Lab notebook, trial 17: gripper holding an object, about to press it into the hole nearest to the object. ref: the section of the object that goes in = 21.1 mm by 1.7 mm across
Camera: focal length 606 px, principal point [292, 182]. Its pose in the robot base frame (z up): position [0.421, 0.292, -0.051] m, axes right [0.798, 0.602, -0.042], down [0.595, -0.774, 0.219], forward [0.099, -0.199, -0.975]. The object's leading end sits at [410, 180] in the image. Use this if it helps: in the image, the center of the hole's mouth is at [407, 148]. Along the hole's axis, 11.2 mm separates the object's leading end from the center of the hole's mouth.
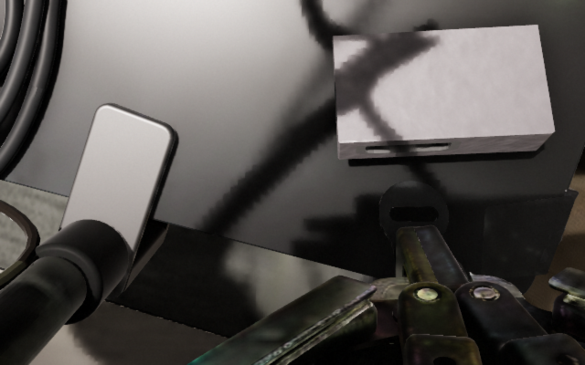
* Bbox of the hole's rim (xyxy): [365, 142, 450, 153]
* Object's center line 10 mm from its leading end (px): [412, 212]
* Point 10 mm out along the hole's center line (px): [410, 179]
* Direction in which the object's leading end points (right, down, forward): [-0.01, -0.95, 0.30]
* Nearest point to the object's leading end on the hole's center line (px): [410, 182]
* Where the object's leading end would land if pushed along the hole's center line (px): [407, 145]
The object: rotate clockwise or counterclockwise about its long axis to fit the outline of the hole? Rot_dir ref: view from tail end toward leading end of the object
Counterclockwise
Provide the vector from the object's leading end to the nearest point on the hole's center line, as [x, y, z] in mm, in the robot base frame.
[0.9, -0.7, -2.1]
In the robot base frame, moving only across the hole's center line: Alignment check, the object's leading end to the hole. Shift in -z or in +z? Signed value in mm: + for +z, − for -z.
-2.1
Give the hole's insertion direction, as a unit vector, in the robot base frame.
[-0.56, 0.67, -0.49]
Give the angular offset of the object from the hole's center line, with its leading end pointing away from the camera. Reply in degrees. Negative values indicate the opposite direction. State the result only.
+1
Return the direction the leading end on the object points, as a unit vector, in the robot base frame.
[-0.55, 0.67, -0.50]
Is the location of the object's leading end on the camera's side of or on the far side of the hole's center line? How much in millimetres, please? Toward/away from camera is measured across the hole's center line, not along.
Camera's side, 2.4 mm
